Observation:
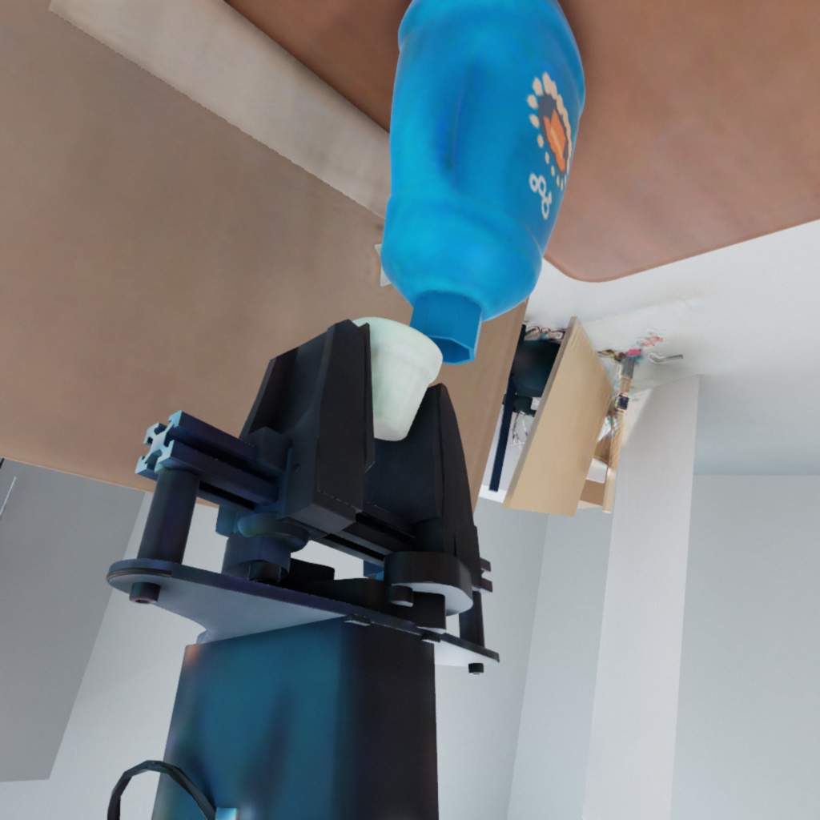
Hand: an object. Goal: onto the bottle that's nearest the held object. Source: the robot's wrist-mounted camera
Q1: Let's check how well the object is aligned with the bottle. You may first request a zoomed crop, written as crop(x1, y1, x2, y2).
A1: crop(260, 200, 510, 450)
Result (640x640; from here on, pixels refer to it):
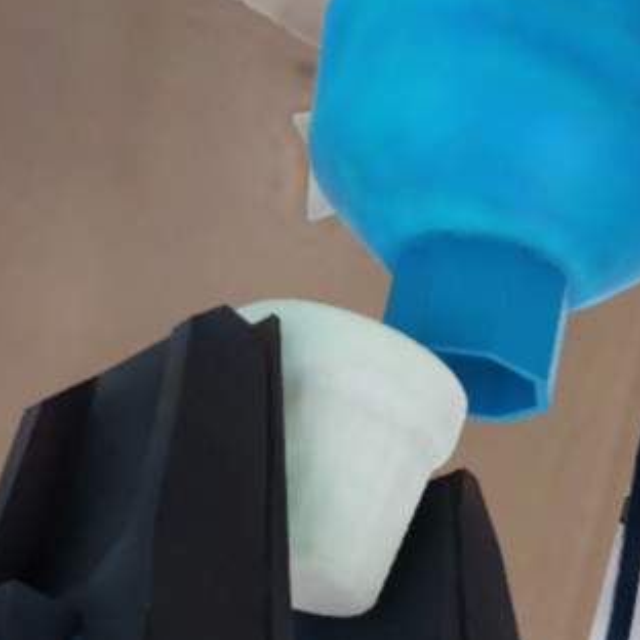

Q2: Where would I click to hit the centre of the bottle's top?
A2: [463, 384]

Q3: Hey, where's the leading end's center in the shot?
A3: [348, 364]

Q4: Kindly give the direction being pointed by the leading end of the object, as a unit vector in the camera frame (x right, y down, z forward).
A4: [0.31, -0.90, 0.30]

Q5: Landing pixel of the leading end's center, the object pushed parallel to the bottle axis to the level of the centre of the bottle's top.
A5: [359, 313]

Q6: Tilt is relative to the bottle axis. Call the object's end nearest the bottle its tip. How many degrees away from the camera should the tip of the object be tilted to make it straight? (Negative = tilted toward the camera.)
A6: -2°

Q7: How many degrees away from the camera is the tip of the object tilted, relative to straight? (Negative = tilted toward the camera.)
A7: 2°

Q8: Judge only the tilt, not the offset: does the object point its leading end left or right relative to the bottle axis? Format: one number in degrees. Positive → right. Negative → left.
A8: 6

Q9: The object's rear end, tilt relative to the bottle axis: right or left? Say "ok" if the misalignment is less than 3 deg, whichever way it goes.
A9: Left

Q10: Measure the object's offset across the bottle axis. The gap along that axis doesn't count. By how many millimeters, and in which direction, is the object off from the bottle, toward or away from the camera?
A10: 12.7 mm toward the camera

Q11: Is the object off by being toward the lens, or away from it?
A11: Toward the lens, 12.7 mm.
